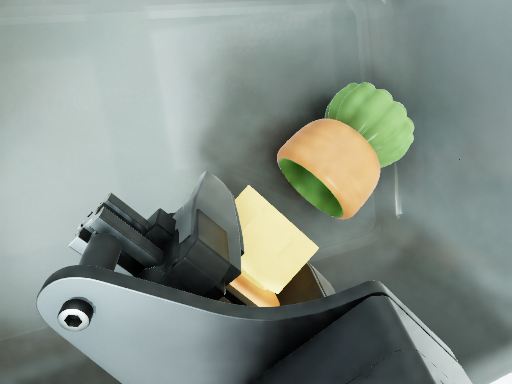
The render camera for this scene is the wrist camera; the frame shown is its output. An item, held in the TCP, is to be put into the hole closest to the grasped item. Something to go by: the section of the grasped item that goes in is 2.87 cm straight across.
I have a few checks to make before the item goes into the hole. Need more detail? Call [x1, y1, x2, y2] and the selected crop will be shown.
[210, 60, 470, 320]
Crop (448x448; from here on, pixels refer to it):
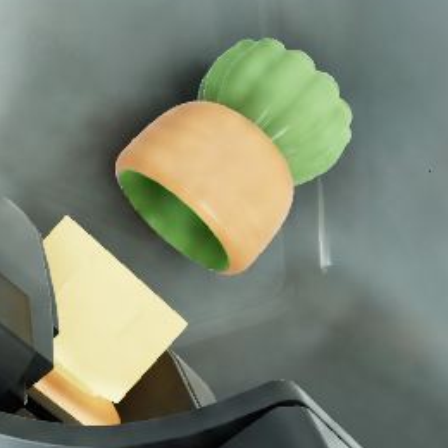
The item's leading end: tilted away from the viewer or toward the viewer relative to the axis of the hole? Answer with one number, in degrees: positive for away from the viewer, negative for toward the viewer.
-11.3
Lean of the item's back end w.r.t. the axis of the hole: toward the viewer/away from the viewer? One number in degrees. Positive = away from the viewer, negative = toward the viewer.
11.3
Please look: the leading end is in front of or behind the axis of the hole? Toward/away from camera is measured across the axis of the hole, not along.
In front
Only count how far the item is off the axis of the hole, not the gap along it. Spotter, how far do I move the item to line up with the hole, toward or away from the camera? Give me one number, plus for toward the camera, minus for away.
-18.3 mm
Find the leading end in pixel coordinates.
(127, 268)
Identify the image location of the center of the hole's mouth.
(172, 221)
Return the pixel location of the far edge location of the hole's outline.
(160, 234)
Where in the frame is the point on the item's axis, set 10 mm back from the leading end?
(91, 309)
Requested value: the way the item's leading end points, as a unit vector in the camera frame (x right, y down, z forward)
[0.66, -0.75, 0.00]
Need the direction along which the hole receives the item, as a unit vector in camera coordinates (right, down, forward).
[0.68, -0.71, 0.19]
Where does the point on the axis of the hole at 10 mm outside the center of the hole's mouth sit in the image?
(142, 254)
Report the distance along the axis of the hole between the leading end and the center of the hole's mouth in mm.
17.9 mm
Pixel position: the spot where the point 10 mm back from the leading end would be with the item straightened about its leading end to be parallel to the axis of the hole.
(90, 308)
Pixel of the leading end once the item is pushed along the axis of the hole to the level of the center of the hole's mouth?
(190, 199)
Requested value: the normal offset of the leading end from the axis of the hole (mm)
18.3 mm
